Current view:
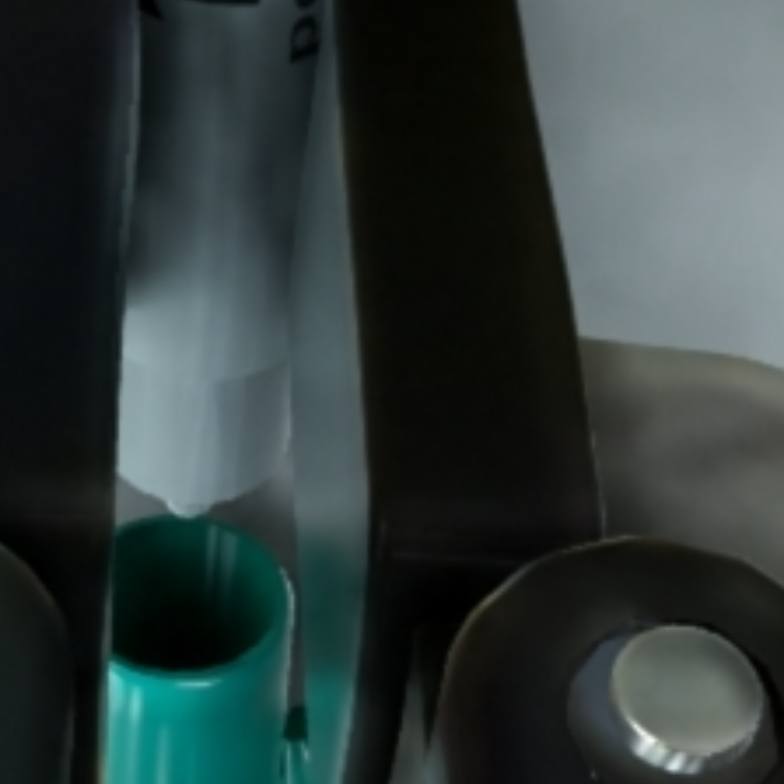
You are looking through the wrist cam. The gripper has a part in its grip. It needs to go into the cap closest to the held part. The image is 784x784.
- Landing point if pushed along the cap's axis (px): [183, 598]
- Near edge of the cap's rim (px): [173, 672]
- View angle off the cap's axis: 43°
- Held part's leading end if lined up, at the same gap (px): [183, 501]
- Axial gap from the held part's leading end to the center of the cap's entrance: 7 mm
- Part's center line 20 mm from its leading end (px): [207, 246]
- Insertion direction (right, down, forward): [-0.07, 0.80, 0.60]
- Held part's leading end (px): [189, 505]
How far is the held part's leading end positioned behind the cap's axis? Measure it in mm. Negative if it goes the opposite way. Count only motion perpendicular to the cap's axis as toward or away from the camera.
0
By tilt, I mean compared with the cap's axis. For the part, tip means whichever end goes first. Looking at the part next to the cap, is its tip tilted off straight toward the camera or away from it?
Its tip is tilted off away from the camera.
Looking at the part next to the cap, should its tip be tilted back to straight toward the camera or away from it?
Its tip should be tilted back toward the camera.
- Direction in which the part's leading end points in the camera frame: [-0.08, 0.69, 0.72]
